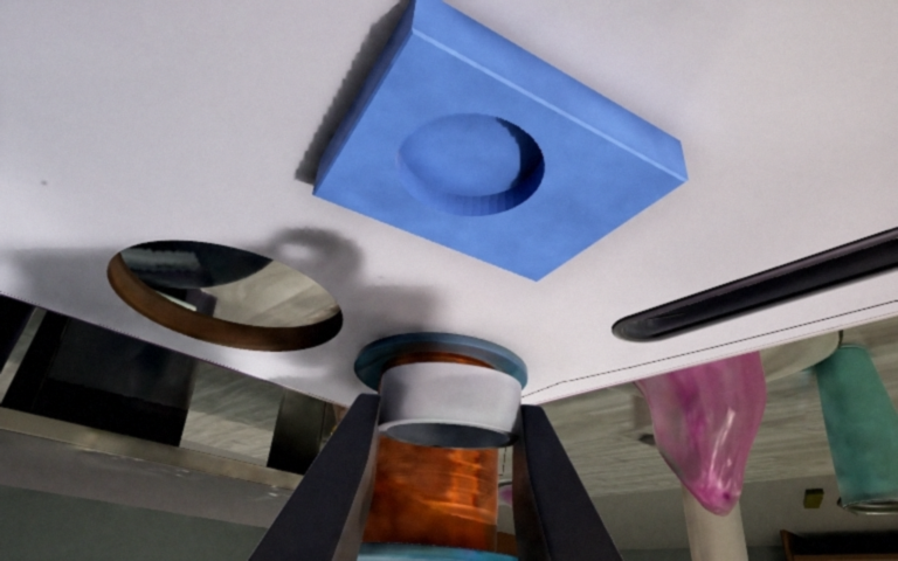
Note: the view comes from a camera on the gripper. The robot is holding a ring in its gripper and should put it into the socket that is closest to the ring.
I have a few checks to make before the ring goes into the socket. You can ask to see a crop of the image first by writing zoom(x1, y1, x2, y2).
zoom(200, 0, 690, 490)
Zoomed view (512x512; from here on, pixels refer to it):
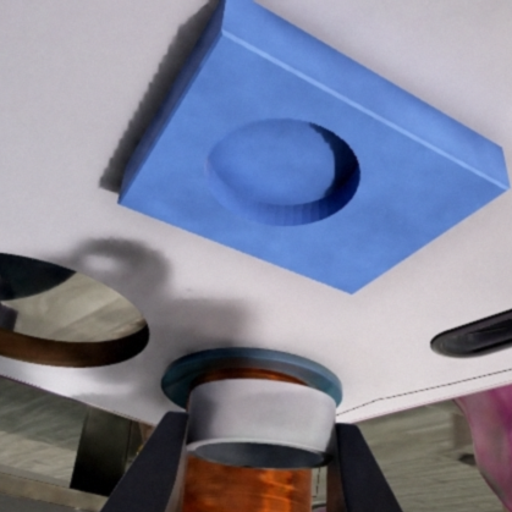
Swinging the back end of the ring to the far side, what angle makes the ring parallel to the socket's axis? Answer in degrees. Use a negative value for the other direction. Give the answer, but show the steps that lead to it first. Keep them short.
Leading end at (262, 400)
10 mm back along its center line: (259, 455)
If it were straight, that would be at (259, 453)
The difference has a component of 1.5 px to the far side
At about 1.58 px/mm, that's 1.5 / 1.58 = 0.9 mm
Its back end leans asin(0.9 / 10) = 5° that way, so its leading end points to the near side
Answer: -5
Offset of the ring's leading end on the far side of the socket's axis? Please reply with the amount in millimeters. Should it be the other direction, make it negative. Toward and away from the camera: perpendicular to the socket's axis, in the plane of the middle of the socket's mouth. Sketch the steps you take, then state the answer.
Leading end at (262, 400), socket at (281, 178)
Gap along the axis ≈ 41.6 mm
Pushed straight in, it lands at (274, 224)
Its miss has a component of 46.5 px to the far side
Scale that way ≈ 3.06 px/mm
Offset = 46.5 / 3.06 = 15.2 mm
Answer: +15.2
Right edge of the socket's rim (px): (359, 182)
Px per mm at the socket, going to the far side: 3.4
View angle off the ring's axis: 74°
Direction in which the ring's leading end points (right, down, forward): [0.07, -0.90, 0.44]
